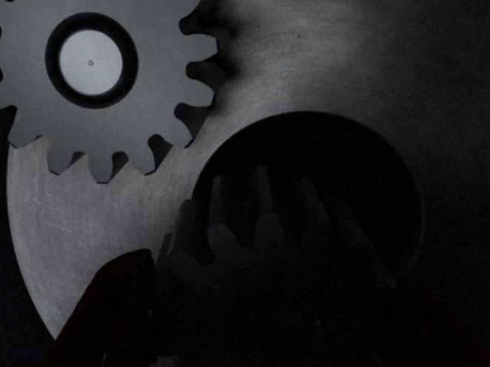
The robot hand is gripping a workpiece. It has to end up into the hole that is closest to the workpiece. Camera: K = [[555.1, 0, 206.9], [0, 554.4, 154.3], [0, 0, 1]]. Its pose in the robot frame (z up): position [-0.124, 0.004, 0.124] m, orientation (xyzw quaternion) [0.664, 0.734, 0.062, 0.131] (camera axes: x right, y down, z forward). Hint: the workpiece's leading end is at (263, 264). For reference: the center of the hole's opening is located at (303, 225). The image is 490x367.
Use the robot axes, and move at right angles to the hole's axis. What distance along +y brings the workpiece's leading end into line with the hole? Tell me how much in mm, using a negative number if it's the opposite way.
8.1
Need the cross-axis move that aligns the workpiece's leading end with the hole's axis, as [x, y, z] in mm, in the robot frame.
[-5.2, 8.1, 0.0]
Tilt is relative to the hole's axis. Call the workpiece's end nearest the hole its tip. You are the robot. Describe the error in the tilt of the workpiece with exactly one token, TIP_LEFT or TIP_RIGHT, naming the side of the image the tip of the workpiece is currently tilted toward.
TIP_LEFT
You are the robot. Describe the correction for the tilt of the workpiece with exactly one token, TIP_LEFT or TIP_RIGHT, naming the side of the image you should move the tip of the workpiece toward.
TIP_RIGHT
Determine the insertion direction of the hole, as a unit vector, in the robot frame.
[0.00, 0.00, -1.00]
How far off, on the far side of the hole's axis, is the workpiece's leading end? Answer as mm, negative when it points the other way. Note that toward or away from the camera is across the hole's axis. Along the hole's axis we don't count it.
3.8
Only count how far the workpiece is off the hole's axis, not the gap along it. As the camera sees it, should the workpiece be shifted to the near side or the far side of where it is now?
the near side
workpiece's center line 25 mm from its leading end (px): (271, 332)
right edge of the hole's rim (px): (423, 220)
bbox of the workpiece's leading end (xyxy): [162, 165, 367, 353]
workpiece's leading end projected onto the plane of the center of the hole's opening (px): (264, 242)
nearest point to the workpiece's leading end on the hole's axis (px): (307, 246)
